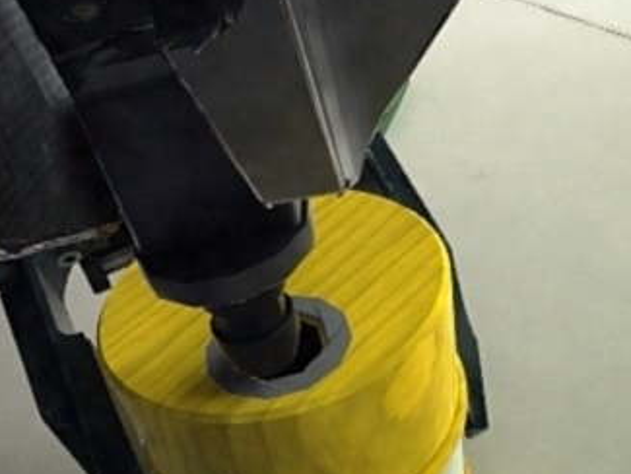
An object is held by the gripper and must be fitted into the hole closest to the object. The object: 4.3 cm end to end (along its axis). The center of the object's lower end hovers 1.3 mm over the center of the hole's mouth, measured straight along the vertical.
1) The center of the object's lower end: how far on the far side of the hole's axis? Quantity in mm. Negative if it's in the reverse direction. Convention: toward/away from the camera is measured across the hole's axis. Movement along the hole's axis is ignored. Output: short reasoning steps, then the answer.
Leading end at (265,353), hole at (277,343)
Gap along the axis ≈ 1.3 mm
Pushed straight in, it lands at (267,360)
Its miss has a component of 13.1 px closer to the camera
Scale that way ≈ 4.48 px/mm
Offset = 13.1 / 4.48 = 2.9 mm
Answer: -2.9
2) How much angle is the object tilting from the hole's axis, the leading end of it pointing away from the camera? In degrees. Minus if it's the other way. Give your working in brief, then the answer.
Leading end at (265,353)
30 mm back along its center line: (202,173)
If it were straight, that would be at (204,170)
The difference has a component of 2.3 px closer to the camera
At about 3.88 px/mm, that's 2.3 / 3.88 = 0.6 mm
Its top leans asin(0.6 / 30) = 1° that way, so its leading end points farther from the camera
Answer: 1
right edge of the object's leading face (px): (299,342)
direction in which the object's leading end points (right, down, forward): [0.24, 0.70, 0.67]
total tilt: 1°
